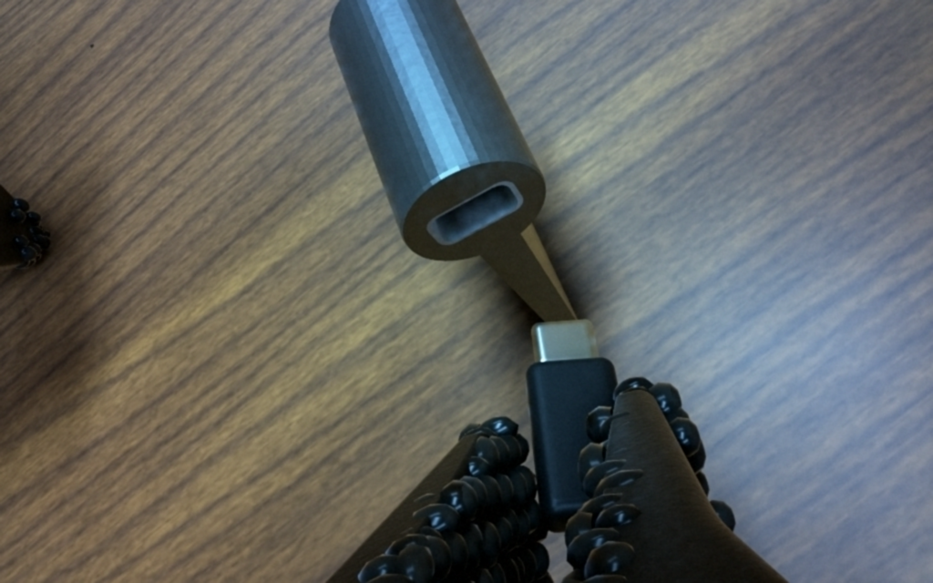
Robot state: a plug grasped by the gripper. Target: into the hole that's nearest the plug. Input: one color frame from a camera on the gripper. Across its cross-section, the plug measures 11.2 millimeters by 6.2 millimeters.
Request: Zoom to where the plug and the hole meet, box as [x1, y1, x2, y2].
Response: [310, 90, 740, 520]
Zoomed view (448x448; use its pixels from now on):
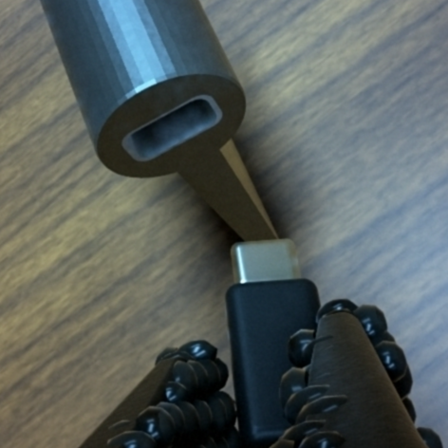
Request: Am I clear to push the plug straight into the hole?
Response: Not yet. Tilt the plug's tail end 12 degrees right and 14 degrees away from the camera, pivoting on its leading end. Turn it 21 degrees counterclockwise, as seen from its tail end. Shift the plug 4.6 mm left and 5.8 mm towards the camera. Then push it straight in.
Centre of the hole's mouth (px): [172, 129]
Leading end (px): [261, 243]
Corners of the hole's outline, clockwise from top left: [122, 138], [203, 94], [220, 120], [143, 161]
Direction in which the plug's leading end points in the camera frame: [-0.05, -0.74, 0.67]
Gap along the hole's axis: 17.8 mm
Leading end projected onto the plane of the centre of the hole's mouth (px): [213, 137]
